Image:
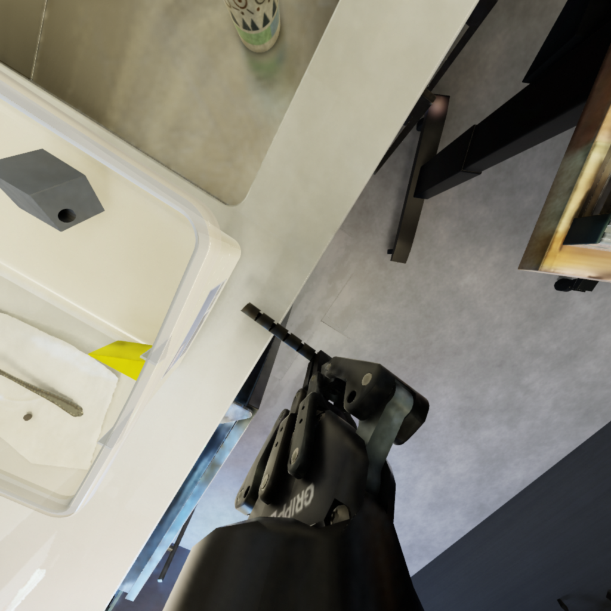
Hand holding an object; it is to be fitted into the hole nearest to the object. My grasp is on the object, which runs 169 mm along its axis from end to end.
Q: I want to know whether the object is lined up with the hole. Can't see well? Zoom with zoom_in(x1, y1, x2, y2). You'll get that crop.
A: zoom_in(20, 70, 380, 430)
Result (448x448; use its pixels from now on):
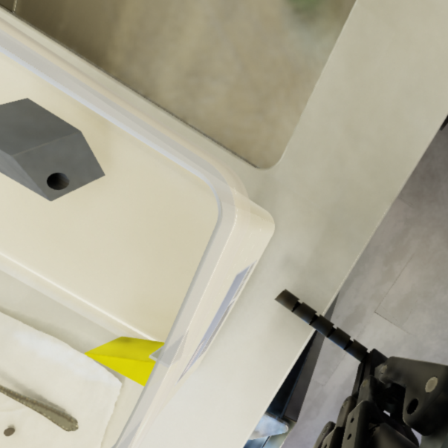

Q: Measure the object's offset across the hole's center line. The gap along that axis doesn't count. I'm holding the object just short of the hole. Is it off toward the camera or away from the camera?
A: It's off away from the camera.

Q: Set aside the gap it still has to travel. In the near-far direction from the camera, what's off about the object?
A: It's too far from the camera.
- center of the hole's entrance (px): (58, 181)
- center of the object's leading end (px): (279, 293)
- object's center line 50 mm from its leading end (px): (335, 334)
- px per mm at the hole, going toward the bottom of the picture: 1.7
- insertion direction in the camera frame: [-0.84, -0.53, -0.11]
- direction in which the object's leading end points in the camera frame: [-0.80, -0.60, -0.07]
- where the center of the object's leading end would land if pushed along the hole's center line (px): (78, 172)
